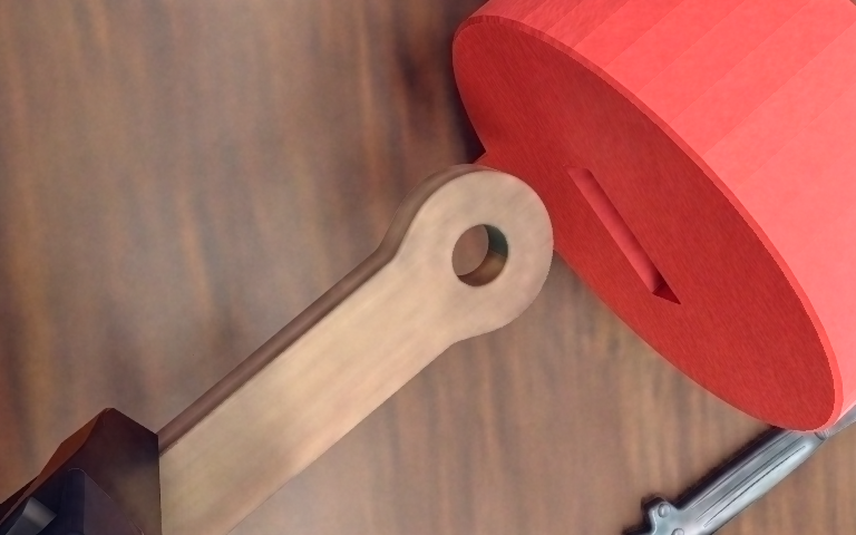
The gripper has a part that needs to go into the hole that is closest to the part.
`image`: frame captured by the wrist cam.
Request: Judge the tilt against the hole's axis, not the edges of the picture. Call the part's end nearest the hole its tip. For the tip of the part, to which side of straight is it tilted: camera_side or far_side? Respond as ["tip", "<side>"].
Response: ["tip", "far_side"]
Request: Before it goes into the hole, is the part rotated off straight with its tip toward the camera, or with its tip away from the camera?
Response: It's rotated with its tip away from the camera.
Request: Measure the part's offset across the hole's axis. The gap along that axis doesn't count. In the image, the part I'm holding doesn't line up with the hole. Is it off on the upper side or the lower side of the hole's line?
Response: upper
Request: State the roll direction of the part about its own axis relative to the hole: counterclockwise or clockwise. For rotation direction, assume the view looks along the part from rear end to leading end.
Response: clockwise
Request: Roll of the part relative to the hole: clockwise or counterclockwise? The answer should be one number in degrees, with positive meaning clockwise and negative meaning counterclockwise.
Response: 8
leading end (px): (532,198)
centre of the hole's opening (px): (622,235)
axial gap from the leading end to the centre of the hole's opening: 7 mm
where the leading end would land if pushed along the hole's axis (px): (564,170)
